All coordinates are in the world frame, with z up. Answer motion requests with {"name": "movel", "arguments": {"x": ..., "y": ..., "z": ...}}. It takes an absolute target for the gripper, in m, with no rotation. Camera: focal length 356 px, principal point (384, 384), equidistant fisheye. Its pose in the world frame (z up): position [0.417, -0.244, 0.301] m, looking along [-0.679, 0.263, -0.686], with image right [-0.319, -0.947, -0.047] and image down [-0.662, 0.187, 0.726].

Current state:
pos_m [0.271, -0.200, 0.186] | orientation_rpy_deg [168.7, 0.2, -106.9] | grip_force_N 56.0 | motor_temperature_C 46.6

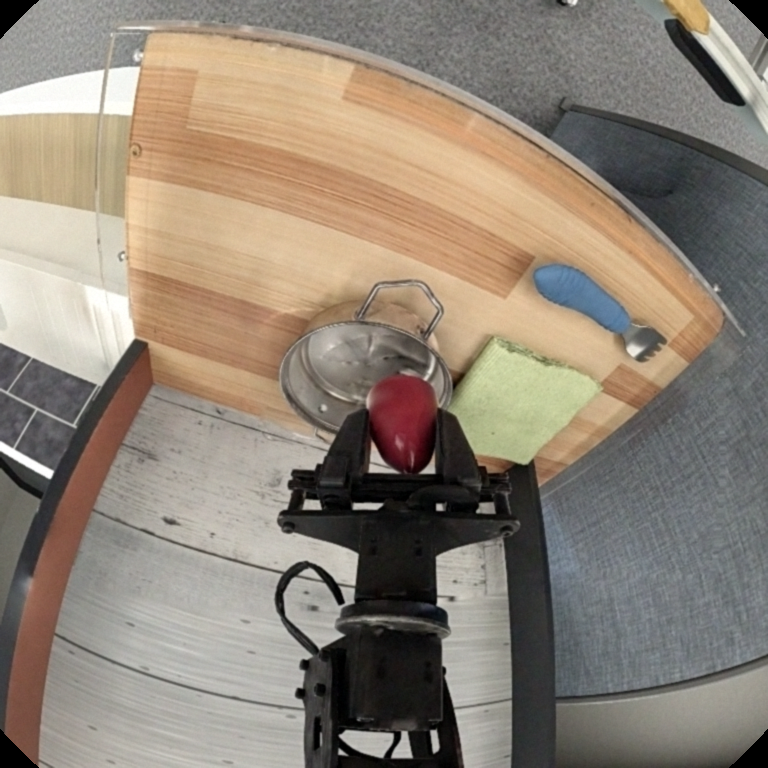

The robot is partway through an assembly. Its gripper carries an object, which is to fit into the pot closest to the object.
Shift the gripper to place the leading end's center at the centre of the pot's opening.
{"name": "movel", "arguments": {"x": 0.282, "y": -0.182, "z": 0.184}}
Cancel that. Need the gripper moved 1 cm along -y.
{"name": "movel", "arguments": {"x": 0.271, "y": -0.210, "z": 0.186}}
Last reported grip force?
56.0 N
